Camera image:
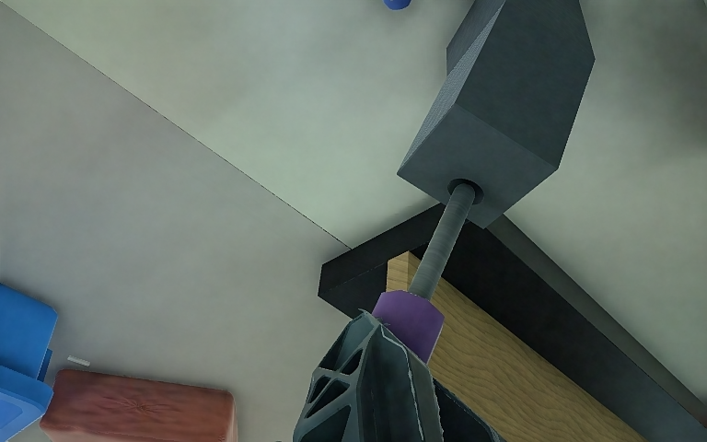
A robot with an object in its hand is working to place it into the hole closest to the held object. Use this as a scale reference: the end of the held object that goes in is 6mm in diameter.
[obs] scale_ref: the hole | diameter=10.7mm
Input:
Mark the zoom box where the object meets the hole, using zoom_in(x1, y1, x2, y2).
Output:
zoom_in(390, 120, 550, 280)
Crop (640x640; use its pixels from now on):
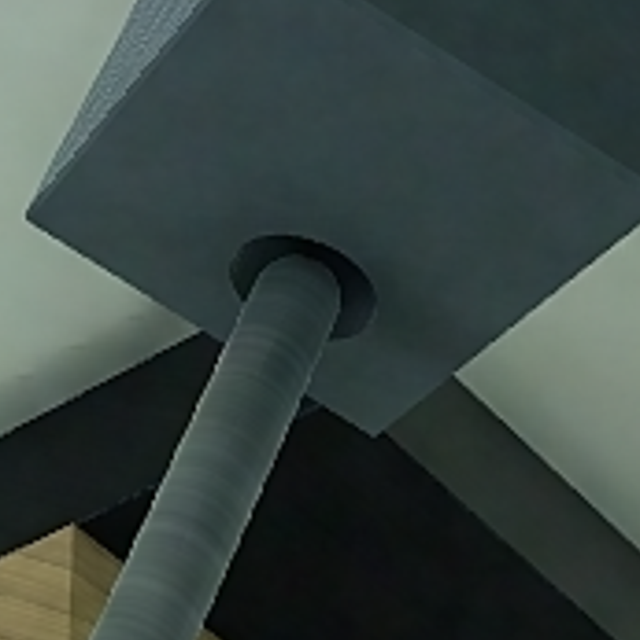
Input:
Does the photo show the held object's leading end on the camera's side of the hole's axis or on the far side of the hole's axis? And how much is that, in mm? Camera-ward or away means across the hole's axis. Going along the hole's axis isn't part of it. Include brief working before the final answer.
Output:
Leading end at (310, 268), hole at (302, 288)
Gap along the axis ≈ 1.0 mm
Pushed straight in, it lands at (314, 257)
Its miss has a component of 32.7 px towards the camera
Scale that way ≈ 9.09 px/mm
Offset = 32.7 / 9.09 = 3.6 mm
Answer: 3.6 mm to the camera's side
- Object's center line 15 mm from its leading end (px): (237, 429)
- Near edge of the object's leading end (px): (319, 245)
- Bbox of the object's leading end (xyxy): [274, 241, 346, 293]
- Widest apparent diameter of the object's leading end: 75 px
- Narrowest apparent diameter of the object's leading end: 47 px
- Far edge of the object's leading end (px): (300, 289)
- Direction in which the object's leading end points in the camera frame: [0.41, -0.74, 0.53]
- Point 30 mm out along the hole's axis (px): (156, 623)
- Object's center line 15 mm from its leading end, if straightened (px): (238, 430)
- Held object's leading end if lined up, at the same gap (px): (298, 298)
